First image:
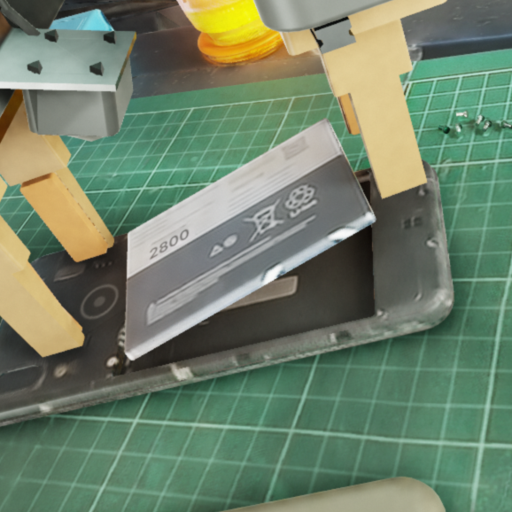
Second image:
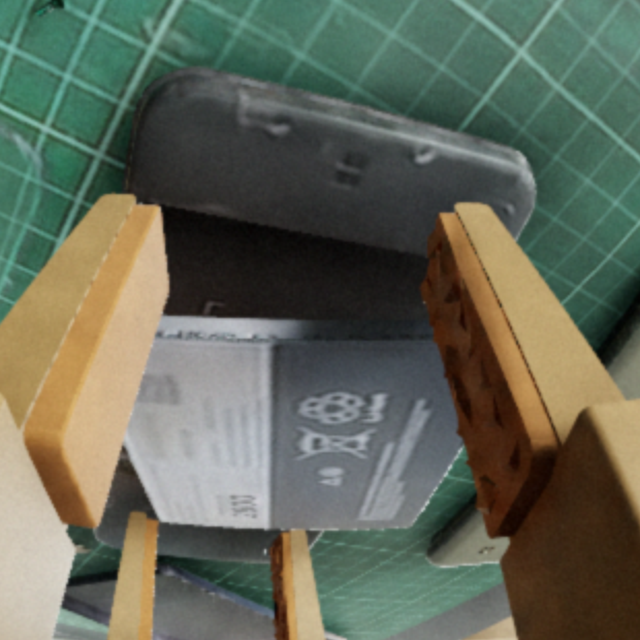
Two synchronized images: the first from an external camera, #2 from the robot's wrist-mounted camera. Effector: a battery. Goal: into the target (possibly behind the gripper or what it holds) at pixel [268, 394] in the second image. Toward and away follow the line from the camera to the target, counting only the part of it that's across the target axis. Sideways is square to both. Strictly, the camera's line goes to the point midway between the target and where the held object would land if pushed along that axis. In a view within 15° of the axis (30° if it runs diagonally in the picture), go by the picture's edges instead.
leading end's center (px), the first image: (242, 231)
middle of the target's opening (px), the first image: (248, 266)
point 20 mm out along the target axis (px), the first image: (222, 221)
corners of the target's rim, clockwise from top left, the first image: (149, 228), (370, 169), (376, 315), (109, 378)
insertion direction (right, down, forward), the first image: [0.34, 0.79, 0.50]
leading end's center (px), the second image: (292, 447)
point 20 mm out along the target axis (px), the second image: (274, 478)
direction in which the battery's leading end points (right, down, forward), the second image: [0.01, -0.64, 0.77]
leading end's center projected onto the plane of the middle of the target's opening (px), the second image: (286, 380)
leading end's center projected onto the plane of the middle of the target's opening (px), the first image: (262, 268)
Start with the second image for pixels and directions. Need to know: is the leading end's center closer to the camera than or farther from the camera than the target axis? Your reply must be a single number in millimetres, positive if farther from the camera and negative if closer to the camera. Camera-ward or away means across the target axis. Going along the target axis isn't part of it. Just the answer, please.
-4
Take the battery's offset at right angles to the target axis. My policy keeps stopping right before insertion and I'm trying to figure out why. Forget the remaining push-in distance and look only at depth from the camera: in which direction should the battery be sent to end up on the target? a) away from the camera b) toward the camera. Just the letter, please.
a
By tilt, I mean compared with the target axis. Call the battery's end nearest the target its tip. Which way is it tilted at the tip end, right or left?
right
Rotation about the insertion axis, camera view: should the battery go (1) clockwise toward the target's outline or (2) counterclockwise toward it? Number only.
1
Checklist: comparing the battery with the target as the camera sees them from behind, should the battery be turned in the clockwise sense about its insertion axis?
Yes
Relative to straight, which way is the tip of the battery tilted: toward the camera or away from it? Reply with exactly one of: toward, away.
toward
